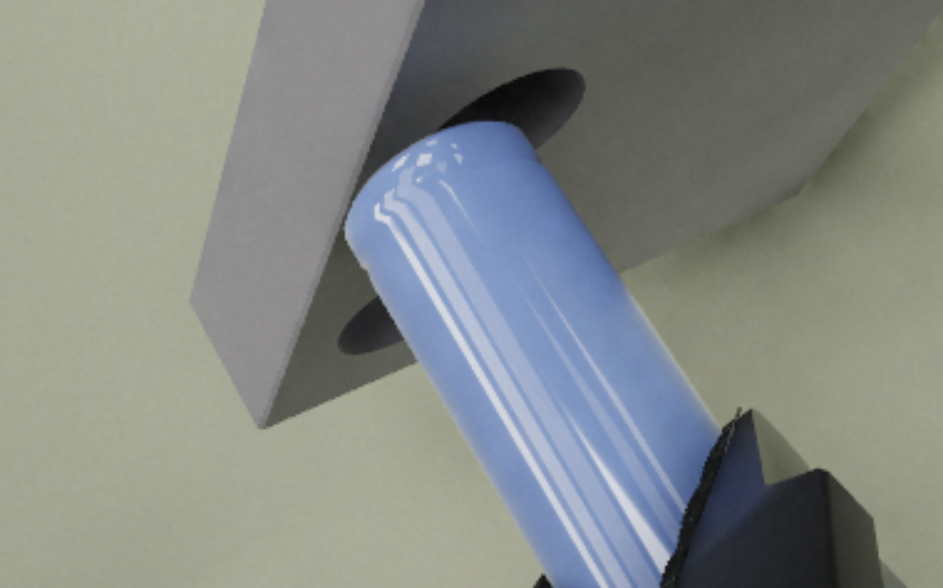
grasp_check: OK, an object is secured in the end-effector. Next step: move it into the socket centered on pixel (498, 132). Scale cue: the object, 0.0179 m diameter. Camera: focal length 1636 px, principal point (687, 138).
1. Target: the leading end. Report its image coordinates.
(432, 180)
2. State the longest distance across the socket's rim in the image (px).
201
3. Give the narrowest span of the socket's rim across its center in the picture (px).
75
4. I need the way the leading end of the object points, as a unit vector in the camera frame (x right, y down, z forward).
[-0.54, -0.76, 0.37]
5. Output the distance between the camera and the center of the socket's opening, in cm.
15.9 cm
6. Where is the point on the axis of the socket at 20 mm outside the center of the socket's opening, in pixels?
(606, 300)
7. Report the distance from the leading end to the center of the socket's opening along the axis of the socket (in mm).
5.8
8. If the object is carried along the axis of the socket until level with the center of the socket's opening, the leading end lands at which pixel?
(400, 129)
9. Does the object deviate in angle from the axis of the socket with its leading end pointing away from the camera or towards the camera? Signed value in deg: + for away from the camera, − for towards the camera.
4
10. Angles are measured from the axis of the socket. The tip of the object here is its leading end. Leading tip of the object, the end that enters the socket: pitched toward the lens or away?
Away
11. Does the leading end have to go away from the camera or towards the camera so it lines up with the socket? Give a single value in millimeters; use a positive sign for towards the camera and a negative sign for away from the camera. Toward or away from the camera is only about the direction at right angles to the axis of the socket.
-12.9
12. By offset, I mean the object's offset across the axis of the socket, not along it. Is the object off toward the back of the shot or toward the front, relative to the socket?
Toward the front
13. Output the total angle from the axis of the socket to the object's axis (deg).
4
